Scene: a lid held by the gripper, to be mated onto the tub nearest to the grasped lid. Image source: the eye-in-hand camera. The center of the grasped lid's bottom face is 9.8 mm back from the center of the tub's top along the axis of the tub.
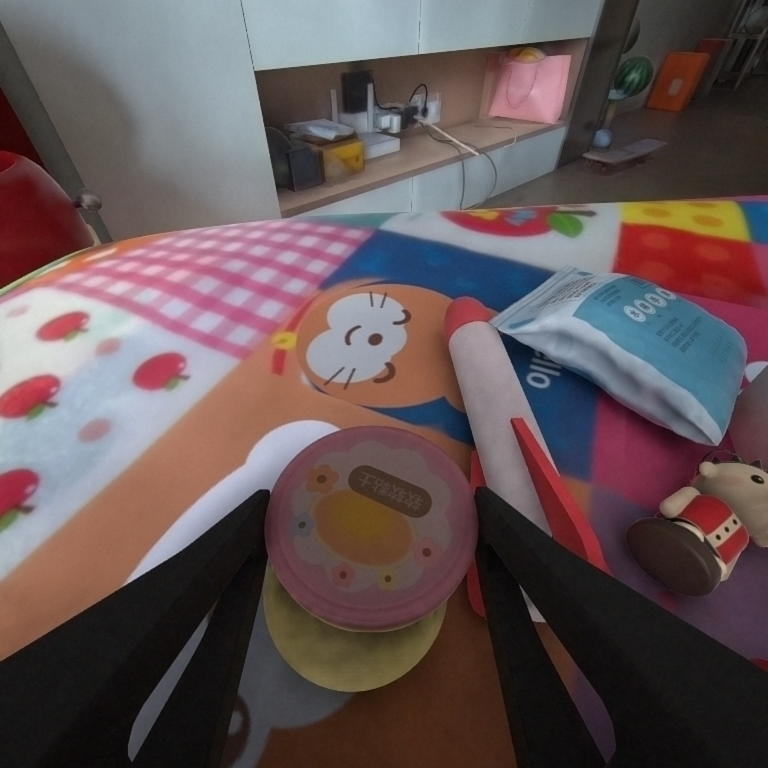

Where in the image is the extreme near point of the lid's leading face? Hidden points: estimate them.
[383, 633]

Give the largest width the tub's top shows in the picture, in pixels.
201 px

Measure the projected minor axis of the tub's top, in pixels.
183 px

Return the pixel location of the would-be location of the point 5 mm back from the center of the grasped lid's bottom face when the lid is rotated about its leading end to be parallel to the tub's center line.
[372, 511]

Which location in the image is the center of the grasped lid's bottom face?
[372, 519]

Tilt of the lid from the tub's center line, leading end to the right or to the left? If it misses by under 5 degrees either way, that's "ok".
ok

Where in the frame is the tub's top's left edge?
[263, 586]

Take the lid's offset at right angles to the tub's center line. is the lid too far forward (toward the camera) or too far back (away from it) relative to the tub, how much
too far back, 11.5 mm

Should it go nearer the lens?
Yes

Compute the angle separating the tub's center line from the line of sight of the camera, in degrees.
19 degrees

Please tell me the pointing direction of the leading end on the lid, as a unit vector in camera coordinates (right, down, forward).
[-0.01, 0.72, 0.69]

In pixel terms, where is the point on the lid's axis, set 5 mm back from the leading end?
[372, 511]

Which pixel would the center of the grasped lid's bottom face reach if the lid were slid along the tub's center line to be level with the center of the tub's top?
[372, 534]

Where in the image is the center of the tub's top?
[356, 575]
